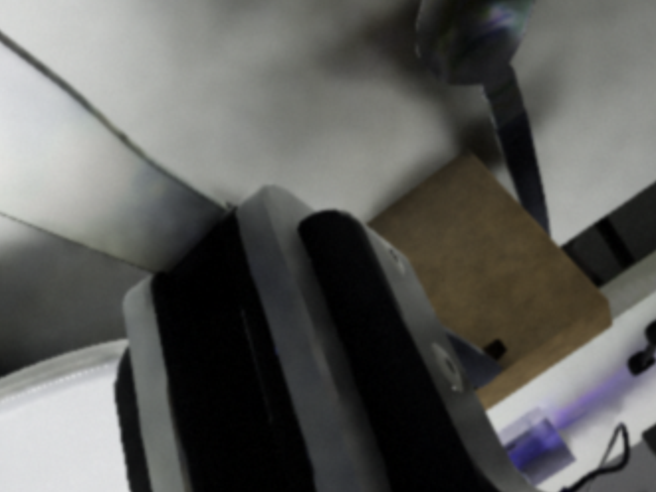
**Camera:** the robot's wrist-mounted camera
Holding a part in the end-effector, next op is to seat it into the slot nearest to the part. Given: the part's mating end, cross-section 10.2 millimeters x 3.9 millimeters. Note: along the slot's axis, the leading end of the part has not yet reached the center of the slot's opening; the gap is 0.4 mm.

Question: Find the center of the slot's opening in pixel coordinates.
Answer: (487,356)
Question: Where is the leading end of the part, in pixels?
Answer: (490,375)
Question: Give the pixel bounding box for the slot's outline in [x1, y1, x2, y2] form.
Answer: [468, 338, 506, 371]
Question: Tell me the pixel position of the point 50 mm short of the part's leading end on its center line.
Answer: (422,344)
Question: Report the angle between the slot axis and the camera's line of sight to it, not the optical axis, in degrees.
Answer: 19 deg
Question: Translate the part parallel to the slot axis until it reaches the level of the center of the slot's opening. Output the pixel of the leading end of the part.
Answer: (490,376)
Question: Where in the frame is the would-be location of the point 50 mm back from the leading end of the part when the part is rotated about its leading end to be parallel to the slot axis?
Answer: (437,326)
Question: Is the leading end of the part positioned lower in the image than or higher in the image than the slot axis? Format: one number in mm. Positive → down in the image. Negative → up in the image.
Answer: +6.1
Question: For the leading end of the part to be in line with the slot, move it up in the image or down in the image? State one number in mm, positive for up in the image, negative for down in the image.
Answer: +6.1
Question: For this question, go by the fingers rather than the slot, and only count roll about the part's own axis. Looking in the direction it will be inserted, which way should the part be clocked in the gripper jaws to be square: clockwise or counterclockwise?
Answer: Clockwise
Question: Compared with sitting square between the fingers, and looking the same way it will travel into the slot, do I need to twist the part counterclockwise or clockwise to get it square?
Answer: clockwise
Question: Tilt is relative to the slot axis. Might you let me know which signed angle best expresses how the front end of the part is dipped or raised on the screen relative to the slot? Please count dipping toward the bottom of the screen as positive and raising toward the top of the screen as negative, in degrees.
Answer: -4°
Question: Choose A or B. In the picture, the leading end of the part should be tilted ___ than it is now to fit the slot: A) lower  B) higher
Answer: A
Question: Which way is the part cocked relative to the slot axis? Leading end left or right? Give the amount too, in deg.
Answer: right, 4 deg
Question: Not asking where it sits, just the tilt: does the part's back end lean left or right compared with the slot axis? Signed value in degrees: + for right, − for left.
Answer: -4
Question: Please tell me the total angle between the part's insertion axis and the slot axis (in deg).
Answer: 6 deg
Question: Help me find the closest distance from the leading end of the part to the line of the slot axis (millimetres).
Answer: 6.1 mm
